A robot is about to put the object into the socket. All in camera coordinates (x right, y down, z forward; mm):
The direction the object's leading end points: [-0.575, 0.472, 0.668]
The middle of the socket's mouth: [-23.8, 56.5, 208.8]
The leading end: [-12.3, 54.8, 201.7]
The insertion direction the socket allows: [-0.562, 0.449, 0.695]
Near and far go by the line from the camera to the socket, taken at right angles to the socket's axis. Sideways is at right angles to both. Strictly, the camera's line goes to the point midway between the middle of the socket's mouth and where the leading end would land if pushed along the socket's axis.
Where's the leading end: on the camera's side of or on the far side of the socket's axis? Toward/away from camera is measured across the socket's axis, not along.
Far side

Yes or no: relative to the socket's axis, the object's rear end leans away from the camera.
Yes

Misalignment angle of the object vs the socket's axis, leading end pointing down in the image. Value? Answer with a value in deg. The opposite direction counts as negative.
1

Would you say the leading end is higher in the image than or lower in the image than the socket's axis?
Lower
